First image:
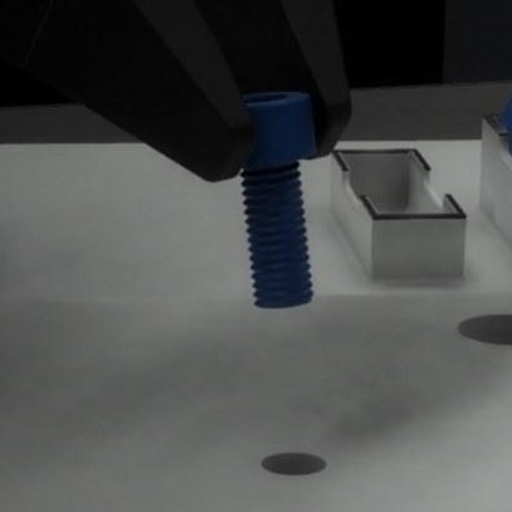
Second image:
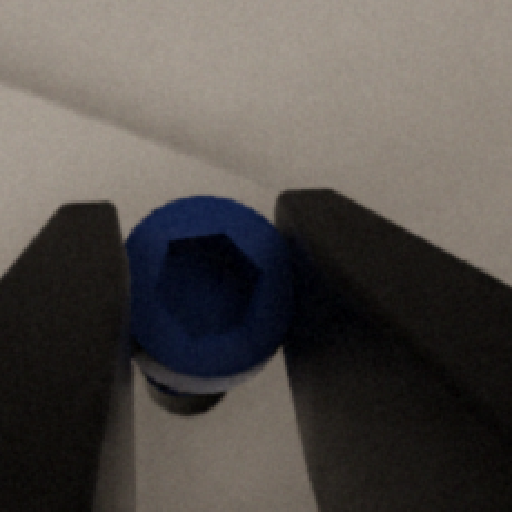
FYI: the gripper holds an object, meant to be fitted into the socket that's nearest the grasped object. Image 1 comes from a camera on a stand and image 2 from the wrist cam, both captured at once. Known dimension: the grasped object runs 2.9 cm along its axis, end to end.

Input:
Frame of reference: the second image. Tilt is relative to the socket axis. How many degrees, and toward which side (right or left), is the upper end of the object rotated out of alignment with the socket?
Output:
3.3° to the right
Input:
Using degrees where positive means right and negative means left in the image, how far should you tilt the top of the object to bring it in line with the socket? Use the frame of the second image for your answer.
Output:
-3.3°
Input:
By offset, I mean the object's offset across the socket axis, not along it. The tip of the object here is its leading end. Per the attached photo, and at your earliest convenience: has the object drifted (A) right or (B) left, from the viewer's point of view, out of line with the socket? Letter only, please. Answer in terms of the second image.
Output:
B
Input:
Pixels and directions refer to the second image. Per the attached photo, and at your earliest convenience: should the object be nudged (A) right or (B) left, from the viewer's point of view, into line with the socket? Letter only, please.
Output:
A
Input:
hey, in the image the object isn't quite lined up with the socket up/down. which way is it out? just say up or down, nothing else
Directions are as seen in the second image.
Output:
down
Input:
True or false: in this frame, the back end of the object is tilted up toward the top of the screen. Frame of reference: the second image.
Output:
False
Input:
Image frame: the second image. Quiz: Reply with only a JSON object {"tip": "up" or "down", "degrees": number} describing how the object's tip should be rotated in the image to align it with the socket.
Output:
{"tip": "down", "degrees": 7.6}
